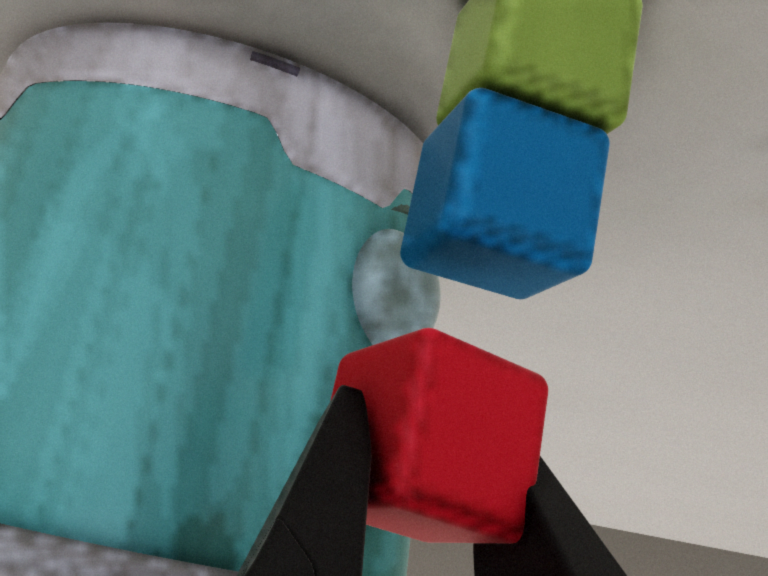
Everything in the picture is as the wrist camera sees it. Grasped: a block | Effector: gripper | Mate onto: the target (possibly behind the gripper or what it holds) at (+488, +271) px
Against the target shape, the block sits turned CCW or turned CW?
CW

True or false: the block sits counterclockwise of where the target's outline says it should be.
False.

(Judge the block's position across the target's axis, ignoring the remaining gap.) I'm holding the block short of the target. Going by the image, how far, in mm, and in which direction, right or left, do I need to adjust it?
5 mm, right

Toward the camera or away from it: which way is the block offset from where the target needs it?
Toward

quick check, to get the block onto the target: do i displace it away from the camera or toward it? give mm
away from the camera, 5 mm

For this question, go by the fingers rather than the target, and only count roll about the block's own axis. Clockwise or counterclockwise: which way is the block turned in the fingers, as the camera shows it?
clockwise

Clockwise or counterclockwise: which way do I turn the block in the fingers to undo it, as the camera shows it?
counterclockwise

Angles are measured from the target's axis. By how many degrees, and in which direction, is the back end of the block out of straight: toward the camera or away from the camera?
7°, toward the camera
